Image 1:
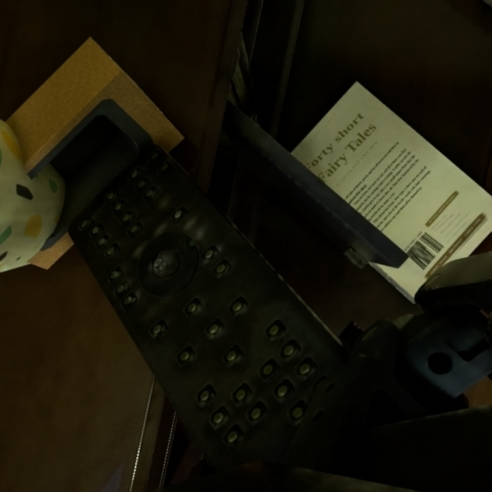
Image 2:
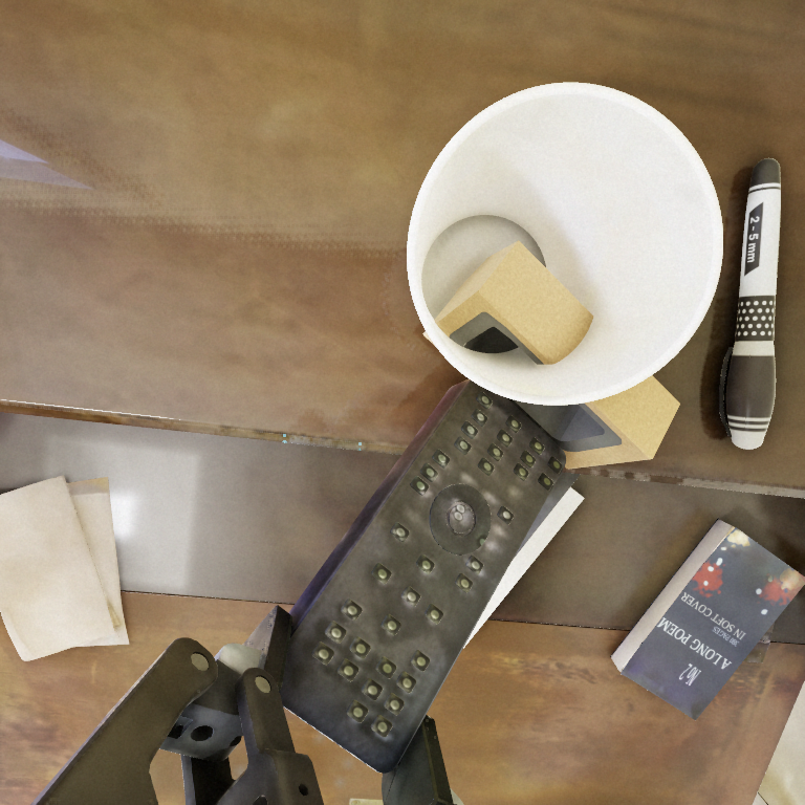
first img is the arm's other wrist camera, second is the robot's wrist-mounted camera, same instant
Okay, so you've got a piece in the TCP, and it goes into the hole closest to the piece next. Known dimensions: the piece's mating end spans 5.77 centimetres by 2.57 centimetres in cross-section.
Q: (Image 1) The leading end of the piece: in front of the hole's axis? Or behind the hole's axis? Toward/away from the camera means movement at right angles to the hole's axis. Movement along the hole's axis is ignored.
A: Behind
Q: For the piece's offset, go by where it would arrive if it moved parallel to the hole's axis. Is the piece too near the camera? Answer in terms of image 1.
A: No
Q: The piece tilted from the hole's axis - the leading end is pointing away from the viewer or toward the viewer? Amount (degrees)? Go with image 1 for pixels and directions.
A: 0 degrees
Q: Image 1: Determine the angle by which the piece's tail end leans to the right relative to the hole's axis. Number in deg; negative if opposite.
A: 1
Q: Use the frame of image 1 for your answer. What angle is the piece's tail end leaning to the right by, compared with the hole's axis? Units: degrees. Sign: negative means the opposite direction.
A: 1
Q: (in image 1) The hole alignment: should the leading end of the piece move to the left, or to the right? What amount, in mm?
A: Left, 15.8 mm
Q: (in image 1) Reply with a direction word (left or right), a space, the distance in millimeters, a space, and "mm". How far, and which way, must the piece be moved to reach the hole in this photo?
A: left 15.8 mm
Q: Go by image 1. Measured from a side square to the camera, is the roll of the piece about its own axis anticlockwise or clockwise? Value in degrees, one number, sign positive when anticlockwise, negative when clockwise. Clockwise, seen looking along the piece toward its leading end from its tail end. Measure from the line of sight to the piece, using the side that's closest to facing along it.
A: 12
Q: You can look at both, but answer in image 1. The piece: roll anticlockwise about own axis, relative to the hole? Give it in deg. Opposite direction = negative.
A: -1
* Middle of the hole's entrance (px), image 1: (72, 182)
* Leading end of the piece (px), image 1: (123, 194)
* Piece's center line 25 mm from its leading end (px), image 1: (148, 227)
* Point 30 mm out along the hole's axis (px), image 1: (100, 226)
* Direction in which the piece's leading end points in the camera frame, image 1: [-0.58, -0.65, 0.50]
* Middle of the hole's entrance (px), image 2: (530, 389)
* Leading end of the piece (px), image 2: (510, 417)
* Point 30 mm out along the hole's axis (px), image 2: (492, 445)
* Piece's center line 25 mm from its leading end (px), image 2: (482, 461)
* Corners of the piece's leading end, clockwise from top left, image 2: (455, 384), (481, 372), (568, 453), (536, 457)
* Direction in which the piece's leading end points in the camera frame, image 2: [0.56, -0.74, 0.38]
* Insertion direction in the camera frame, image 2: [0.57, -0.73, 0.38]
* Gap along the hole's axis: 2.4 mm
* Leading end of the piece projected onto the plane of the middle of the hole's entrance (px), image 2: (513, 413)
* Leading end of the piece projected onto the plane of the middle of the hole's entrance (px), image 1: (121, 191)
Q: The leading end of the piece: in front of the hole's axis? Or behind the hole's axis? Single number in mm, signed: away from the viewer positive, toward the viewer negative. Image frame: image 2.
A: 25.3
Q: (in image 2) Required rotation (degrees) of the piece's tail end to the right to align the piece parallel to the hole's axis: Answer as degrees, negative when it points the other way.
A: -1
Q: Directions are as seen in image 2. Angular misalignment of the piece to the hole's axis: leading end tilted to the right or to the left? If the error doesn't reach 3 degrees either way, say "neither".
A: neither
